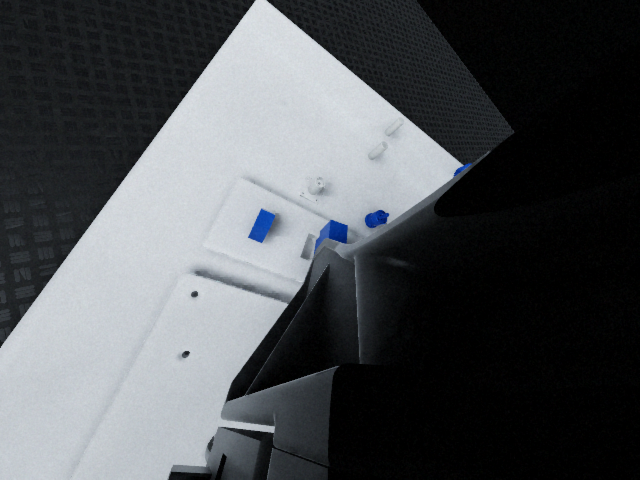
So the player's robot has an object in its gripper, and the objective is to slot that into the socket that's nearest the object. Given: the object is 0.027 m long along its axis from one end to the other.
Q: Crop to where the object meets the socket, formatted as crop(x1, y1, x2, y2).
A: crop(270, 200, 370, 300)
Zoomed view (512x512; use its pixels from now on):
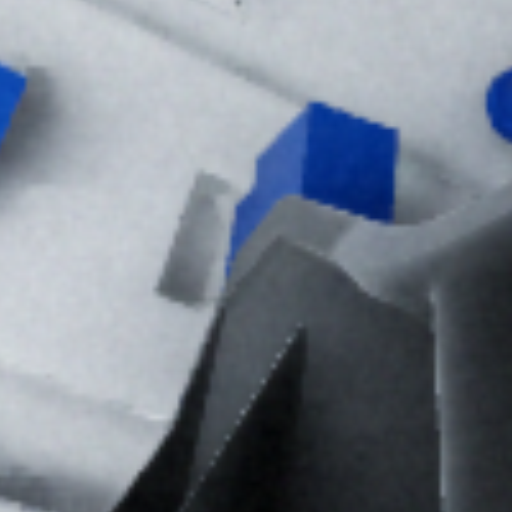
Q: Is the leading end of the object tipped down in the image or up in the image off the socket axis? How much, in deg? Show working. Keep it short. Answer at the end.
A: Leading end at [255, 268]
20 mm back along its center line: [321, 215]
If it were straight, that would be at [324, 252]
The difference has a component of 37.1 px up in the image
At about 8.49 px/mm, that's 37.1 / 8.49 = 4.4 mm
Its tail end leans asin(4.4 / 20) = 13° that way, so its leading end points down in the image
Answer: down, 13°
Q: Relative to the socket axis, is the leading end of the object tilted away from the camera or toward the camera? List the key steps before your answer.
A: Leading end at [255, 268]
20 mm back along its center line: [321, 215]
If it were straight, that would be at [324, 252]
The difference has a component of 9.2 px away from the camera
At about 7.43 px/mm, that's 9.2 / 7.43 = 1.2 mm
Its tail end leans asin(1.2 / 20) = 3° that way, so its leading end points toward the camera
Answer: toward
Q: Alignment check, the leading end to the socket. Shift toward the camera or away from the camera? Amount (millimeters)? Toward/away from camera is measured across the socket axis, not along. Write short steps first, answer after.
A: Leading end at [255, 268], socket at [210, 243]
Gap along the axis ≈ 4.9 mm
Pushed straight in, it lands at [241, 271]
Its miss has a component of 22.6 px away from the camera
Scale that way ≈ 6.59 px/mm
Offset = 22.6 / 6.59 = 3.4 mm
Answer: toward, 3.4 mm
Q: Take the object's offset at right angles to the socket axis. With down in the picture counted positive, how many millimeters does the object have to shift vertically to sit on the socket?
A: -5.0 mm
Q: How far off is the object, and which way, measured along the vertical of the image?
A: 5.0 mm toward the bottom
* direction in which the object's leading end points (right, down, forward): [-0.39, 0.37, 0.84]
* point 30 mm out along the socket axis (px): [308, 212]
